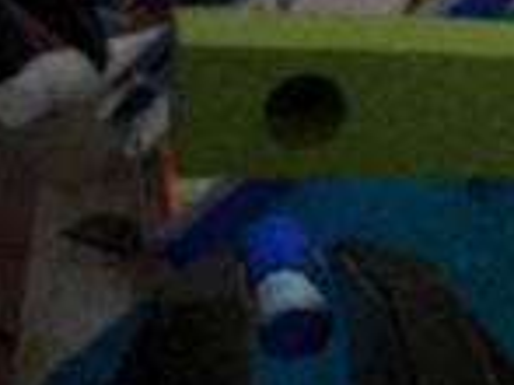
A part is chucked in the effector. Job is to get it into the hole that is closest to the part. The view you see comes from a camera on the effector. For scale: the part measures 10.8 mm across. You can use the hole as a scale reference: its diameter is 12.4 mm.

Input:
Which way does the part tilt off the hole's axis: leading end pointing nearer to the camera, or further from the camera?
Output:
further
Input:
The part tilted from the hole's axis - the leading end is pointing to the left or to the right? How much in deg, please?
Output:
right, 1°
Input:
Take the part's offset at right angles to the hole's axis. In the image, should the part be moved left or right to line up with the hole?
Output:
Right
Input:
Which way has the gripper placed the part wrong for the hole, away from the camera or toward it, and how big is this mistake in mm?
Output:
Away from the camera, 8 mm.
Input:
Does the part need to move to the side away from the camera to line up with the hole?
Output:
No
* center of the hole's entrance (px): (305, 113)
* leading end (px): (275, 249)
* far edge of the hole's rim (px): (317, 148)
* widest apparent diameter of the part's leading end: 83 px
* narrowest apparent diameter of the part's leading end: 69 px
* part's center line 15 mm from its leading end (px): (291, 313)
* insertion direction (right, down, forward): [-0.14, -0.44, 0.88]
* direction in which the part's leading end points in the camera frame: [-0.10, -0.41, 0.91]
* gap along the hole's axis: 19 mm
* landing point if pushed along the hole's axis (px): (254, 180)
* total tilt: 3°
